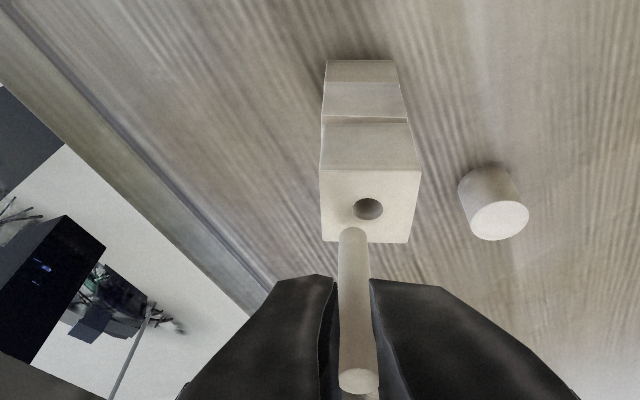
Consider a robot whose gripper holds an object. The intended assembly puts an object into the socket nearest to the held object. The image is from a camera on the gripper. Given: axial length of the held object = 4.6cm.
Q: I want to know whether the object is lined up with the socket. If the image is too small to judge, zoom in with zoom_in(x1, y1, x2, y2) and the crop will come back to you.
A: zoom_in(270, 180, 460, 370)
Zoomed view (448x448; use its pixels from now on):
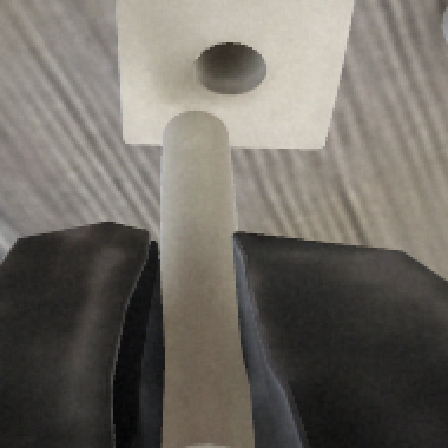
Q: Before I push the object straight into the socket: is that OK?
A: Not yet. Swing the object's tail end 11.2 degrees to the far side, pivoting on its leading end. Move the object 4.9 mm right and 5.2 mm to the near side. Then push it straight in.
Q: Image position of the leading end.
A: (195, 135)
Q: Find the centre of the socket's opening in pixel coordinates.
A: (230, 69)
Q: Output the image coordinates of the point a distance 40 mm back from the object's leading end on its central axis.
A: (206, 407)
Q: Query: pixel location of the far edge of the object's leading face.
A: (196, 162)
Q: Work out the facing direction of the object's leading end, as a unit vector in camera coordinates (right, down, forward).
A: [0.06, -0.51, 0.86]
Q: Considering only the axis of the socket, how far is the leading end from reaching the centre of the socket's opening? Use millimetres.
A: 6.6 mm
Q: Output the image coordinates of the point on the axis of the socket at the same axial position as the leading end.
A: (232, 106)
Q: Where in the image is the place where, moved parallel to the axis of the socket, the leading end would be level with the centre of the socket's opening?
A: (194, 99)
